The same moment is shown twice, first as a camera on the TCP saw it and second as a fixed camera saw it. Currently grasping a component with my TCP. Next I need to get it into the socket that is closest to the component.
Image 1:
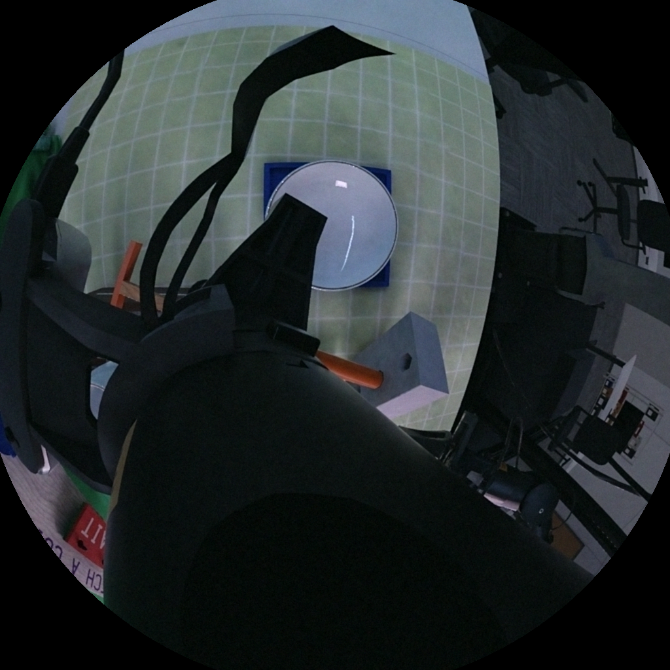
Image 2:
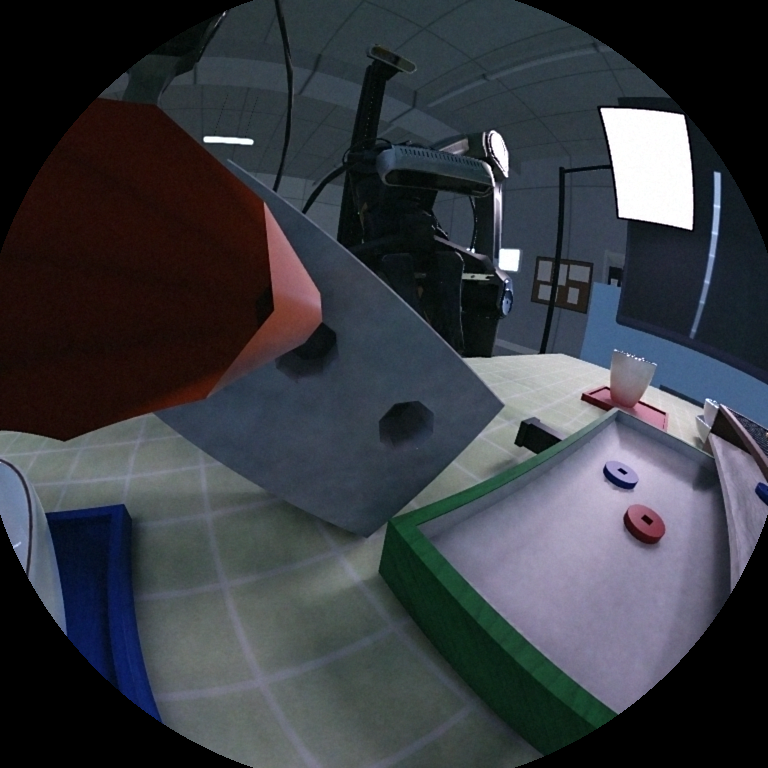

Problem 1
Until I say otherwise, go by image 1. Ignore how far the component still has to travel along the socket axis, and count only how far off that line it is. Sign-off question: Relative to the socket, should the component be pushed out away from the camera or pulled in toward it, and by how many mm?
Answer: Out away from the camera, 12.6 mm
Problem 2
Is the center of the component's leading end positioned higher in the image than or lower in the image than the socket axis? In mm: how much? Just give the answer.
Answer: Lower, 0.5 mm
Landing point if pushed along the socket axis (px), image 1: [384, 382]
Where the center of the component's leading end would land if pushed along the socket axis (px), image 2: [292, 308]
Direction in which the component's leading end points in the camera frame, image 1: [0.81, 0.33, 0.48]
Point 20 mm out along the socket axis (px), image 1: [361, 374]
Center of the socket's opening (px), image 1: [377, 379]
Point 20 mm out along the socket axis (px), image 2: [299, 373]
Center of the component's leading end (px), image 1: [376, 379]
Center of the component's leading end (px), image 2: [288, 311]
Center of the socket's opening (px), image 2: [305, 351]
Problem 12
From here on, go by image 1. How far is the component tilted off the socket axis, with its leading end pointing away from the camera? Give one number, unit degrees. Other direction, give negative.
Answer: +9
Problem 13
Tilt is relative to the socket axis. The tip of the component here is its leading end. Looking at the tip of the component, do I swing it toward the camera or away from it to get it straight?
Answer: Toward
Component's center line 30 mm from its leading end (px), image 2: [248, 301]
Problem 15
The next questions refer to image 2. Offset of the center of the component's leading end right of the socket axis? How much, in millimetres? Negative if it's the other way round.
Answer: -2.8
